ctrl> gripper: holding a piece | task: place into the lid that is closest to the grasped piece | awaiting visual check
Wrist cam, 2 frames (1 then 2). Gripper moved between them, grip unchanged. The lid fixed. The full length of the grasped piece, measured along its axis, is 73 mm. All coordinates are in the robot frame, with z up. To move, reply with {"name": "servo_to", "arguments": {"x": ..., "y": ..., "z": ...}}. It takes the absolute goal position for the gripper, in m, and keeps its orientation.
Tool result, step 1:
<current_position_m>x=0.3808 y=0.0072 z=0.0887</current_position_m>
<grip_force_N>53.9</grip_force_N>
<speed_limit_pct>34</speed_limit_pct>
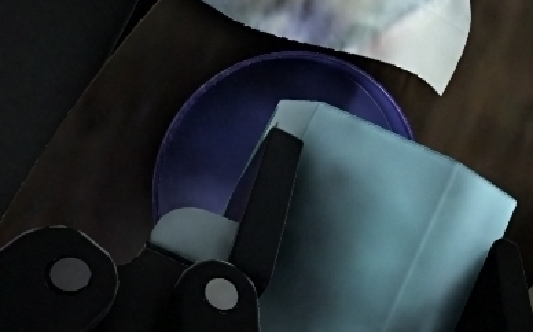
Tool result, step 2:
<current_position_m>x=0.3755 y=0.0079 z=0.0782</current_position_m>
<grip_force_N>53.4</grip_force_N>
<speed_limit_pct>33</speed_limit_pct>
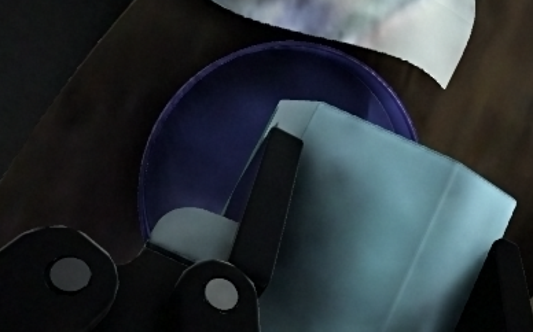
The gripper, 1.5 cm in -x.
{"name": "servo_to", "arguments": {"x": 0.3605, "y": 0.0079, "z": 0.0782}}

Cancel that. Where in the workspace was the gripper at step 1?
x=0.3808 y=0.0072 z=0.0887

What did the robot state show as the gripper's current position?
x=0.3755 y=0.0079 z=0.0782
